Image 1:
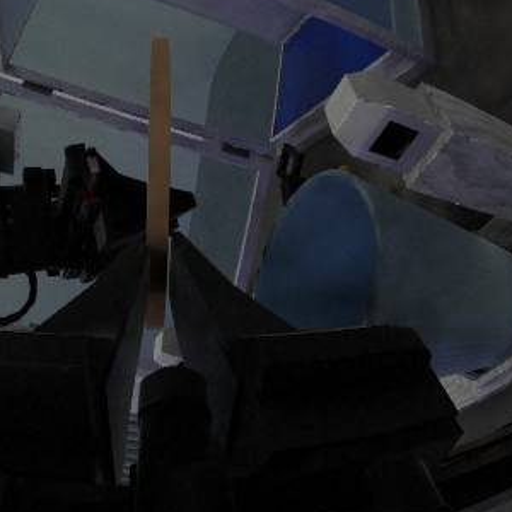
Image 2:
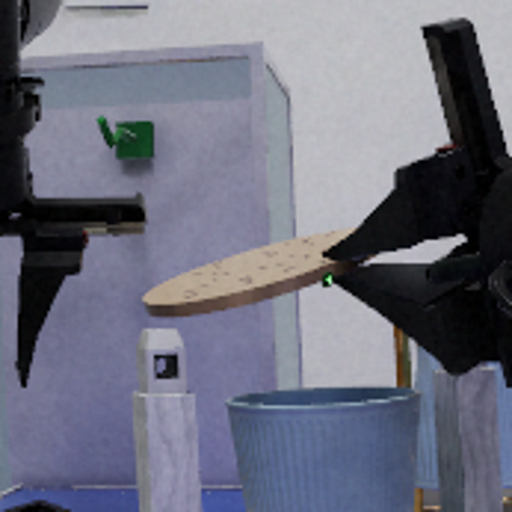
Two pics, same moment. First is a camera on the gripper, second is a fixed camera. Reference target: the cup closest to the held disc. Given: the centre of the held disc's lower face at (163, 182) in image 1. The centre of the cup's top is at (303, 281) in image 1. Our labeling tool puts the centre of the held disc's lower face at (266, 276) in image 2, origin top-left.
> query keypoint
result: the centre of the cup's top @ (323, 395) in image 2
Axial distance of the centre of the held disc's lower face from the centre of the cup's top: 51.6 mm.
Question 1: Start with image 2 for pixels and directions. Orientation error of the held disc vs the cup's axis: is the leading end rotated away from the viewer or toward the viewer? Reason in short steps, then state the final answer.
If it were straight, the held disc would be seen about 91° from end-on
It's seen about 81° from end-on
Its back end leans 91 - 81 = 10° toward the viewer, so its leading end points away from the viewer
Answer: Away

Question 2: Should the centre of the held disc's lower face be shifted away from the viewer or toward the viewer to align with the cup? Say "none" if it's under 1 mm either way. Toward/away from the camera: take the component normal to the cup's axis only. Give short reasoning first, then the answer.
Image 2: leading end at (266, 276), cup at (323, 395)
Image 1: leading end at (163, 182), cup at (303, 281)
Let g be the gap along the axis, d the offset away from image 2's camera, and s the offset to the right in image 2
s ≈ -22.1 mm
In image 2 it looks 54.2 mm out along the axis: 1.0 g + 0.09 d = 54.2
In image 1 it looks -25.2 mm across the axis (down is positive): -0.96 d - 0.26 s = -25.2
Solving: g = 51.3 mm, d = 32.2 mm
Answer: Toward

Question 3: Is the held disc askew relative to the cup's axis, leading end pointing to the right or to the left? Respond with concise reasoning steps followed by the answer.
Leading end at (266, 276)
10 mm back along its center line: (259, 255)
If it were straight, that would be at (265, 254)
The difference has a component of 5.2 px to the left
At about 2.23 px/mm, that's 5.2 / 2.23 = 2.3 mm
Its back end leans asin(2.3 / 10) = 13° that way, so its leading end points to the right
Answer: Right

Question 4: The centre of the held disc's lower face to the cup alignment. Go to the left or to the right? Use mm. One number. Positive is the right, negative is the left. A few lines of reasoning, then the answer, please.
Leading end at (266, 276), cup at (323, 395)
Gap along the axis ≈ 51.6 mm
Pushed straight on, it lands at (272, 391)
Its miss has a component of 51.0 px to the left
Scale that way ≈ 2.31 px/mm
Offset = 51.0 / 2.31 = 22.1 mm
Answer: +22.1

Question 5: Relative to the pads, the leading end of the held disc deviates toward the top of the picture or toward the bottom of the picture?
Down

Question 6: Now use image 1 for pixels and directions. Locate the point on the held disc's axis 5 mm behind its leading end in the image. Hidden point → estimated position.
(150, 182)

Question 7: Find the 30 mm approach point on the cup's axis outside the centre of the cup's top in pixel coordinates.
(225, 265)

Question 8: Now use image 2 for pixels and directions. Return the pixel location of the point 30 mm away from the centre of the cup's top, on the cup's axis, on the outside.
(319, 324)

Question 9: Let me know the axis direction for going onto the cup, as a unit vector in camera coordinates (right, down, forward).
[0.06, 0.98, -0.17]

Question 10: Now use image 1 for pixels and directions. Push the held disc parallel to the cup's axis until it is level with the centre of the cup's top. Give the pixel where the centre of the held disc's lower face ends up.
(281, 215)

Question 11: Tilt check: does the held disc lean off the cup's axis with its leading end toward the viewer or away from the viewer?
Toward
